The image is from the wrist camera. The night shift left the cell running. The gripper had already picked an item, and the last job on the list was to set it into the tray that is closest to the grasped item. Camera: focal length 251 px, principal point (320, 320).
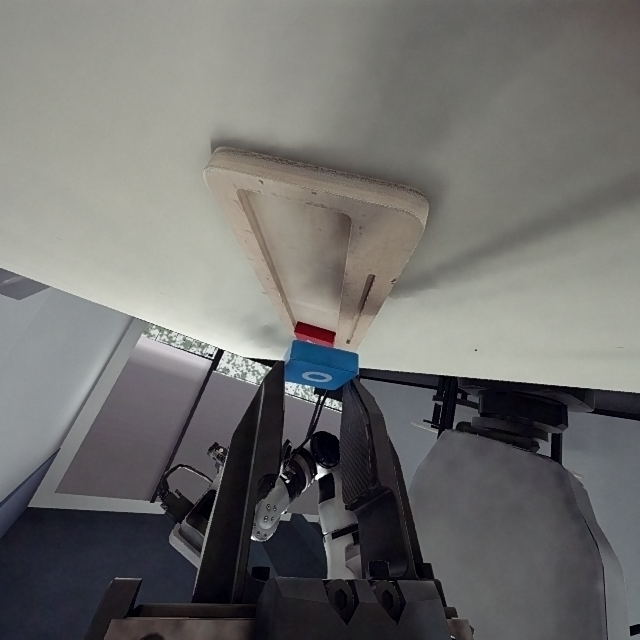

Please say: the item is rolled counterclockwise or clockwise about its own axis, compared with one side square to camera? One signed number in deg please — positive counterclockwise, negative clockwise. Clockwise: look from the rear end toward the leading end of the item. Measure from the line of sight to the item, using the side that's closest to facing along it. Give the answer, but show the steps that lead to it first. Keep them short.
Across its leading end, its midline runs from (285, 352) to (346, 365)
Square to the camera, that would run from (285, 355) to (349, 362)
So it's rolled about 16° clockwise
Final answer: -16
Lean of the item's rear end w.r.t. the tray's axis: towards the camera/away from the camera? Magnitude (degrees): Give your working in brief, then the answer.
If it were straight, the item would be seen about 82° from end-on
It's seen about 67° from end-on
Its rear end leans 82 - 67 = 15° towards the camera, so its leading end points away from the camera
Final answer: towards, 15°
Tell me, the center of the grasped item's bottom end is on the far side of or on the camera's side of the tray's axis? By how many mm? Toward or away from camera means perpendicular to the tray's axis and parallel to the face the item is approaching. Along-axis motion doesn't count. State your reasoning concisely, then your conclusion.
Leading end at (317, 358), tray at (307, 298)
Gap along the axis ≈ 28.0 mm
Pushed straight in, it lands at (333, 309)
Its miss has a component of 2.2 px away from the camera
Scale that way ≈ 0.66 px/mm
Offset = 2.2 / 0.66 = 3.3 mm
Final answer: far side, 3.3 mm
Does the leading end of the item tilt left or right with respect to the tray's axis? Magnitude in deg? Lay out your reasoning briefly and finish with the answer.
Leading end at (317, 358)
10 mm back along its center line: (315, 378)
If it were straight, that would be at (311, 378)
The difference has a component of 3.7 px right
At about 2.04 px/mm, that's 3.7 / 2.04 = 1.8 mm
Its rear end leans asin(1.8 / 10) = 10° that way, so its leading end points left
Final answer: left, 10°
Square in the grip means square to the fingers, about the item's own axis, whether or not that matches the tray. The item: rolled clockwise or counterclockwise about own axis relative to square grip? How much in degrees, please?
0°
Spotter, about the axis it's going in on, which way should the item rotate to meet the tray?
Counterclockwise
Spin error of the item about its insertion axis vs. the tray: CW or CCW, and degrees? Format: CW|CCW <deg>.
CW 18
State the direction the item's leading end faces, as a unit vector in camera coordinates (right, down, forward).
[0.09, -0.85, 0.52]
